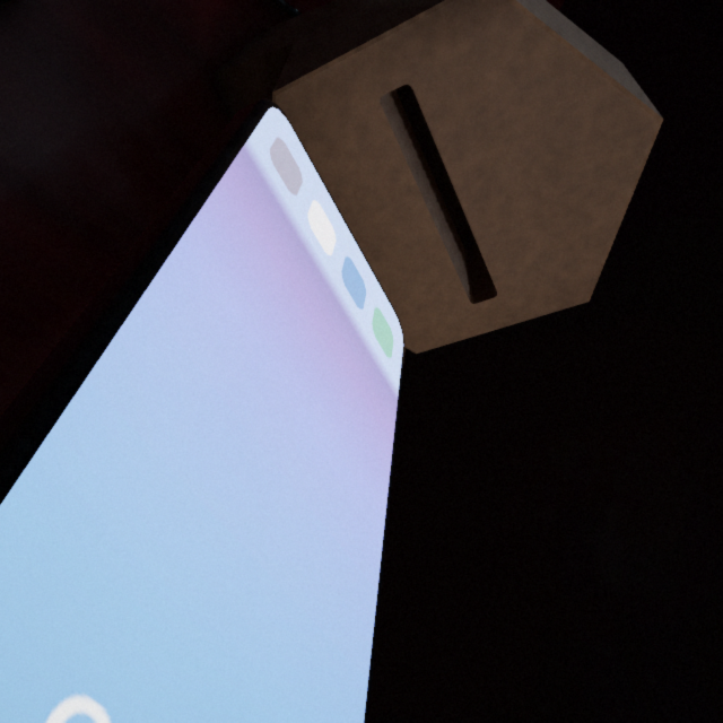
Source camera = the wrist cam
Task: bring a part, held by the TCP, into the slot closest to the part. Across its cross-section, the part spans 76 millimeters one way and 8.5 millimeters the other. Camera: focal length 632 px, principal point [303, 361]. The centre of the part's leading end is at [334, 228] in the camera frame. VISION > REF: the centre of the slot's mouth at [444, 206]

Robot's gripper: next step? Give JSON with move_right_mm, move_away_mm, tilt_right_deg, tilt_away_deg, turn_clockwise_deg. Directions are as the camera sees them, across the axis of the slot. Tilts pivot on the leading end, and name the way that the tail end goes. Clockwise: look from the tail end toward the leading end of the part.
{"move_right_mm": 30.3, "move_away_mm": 10.6, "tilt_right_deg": 3, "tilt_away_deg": 3, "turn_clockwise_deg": 2}
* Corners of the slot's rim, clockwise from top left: [377, 98], [409, 82], [498, 296], [471, 304]
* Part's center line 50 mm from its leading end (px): [297, 346]
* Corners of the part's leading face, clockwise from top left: [252, 118], [282, 102], [402, 320], [375, 329]
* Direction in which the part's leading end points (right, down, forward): [0.18, -0.63, 0.75]
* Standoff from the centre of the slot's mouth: 0.0319 m
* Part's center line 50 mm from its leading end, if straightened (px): [311, 355]
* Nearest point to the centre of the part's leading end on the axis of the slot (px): [448, 265]
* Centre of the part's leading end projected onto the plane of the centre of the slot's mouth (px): [344, 173]
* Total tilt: 4°
